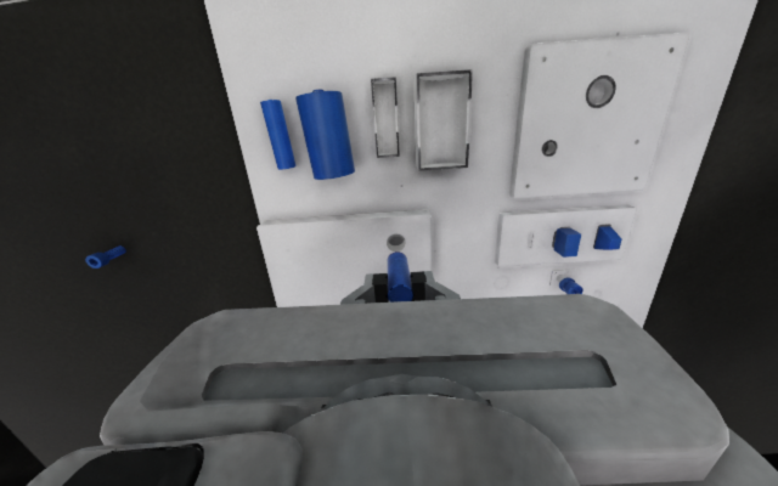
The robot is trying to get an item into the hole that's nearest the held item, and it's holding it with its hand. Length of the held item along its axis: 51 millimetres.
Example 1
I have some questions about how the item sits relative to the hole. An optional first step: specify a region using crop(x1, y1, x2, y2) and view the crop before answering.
crop(330, 190, 460, 320)
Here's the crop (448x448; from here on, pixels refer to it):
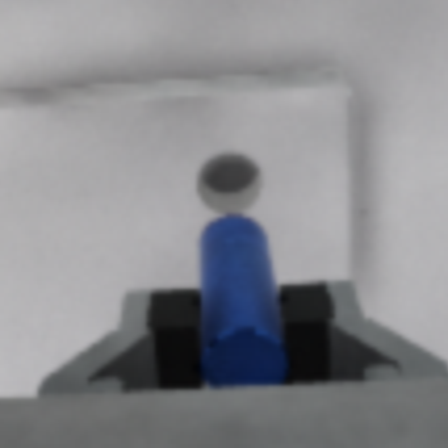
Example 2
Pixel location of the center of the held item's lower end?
(233, 244)
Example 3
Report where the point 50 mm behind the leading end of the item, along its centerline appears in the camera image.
(244, 364)
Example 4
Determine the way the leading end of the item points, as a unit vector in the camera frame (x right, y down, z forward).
[-0.01, -0.37, 0.93]
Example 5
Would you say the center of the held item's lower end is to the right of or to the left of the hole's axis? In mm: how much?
Left, 0.3 mm
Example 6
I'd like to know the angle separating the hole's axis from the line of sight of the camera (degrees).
23 deg
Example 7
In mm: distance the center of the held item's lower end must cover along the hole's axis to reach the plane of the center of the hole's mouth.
Hard to tell from this far: roughly 22 to 47 mm. A closer look would settle it.
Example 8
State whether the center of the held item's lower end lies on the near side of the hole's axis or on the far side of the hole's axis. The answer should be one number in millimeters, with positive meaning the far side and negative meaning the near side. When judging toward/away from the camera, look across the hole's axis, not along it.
2.1
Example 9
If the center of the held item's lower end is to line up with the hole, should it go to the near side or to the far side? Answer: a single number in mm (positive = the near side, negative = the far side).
2.1
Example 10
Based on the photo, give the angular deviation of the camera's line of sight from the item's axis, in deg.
26 deg
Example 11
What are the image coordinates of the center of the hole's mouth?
(229, 184)
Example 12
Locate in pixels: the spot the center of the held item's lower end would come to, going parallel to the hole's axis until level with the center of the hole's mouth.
(229, 191)
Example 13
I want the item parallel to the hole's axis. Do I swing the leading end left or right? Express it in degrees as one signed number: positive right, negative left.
0
